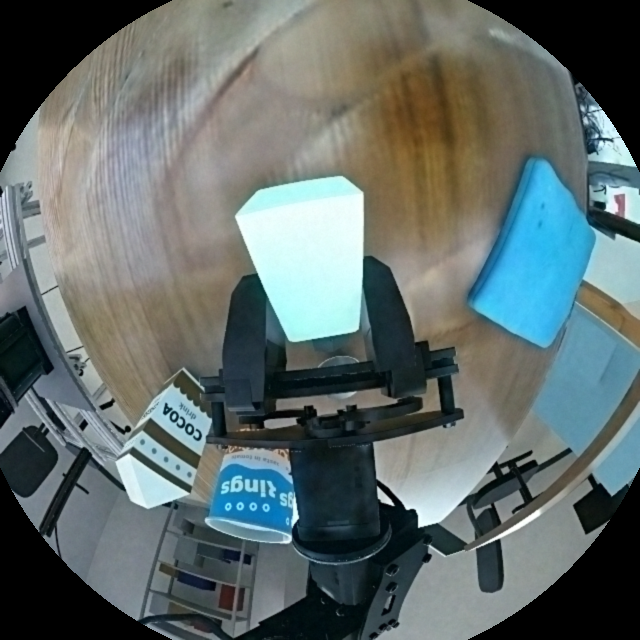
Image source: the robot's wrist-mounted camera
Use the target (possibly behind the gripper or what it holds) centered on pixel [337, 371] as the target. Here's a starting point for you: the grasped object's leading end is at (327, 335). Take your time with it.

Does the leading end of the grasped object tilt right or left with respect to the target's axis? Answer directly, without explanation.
Left
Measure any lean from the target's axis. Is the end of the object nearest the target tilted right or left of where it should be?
left
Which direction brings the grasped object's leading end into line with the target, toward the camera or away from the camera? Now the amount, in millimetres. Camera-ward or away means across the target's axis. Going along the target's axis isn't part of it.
Away, 4 mm
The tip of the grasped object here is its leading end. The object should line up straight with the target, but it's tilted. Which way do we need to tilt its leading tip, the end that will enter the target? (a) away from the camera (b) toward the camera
b
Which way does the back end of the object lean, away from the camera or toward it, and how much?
Toward the camera, 12 degrees.
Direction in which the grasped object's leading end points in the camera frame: [0.14, 0.74, 0.66]
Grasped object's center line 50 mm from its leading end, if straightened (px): (299, 232)
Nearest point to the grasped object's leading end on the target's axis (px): (327, 330)
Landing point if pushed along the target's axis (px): (338, 376)
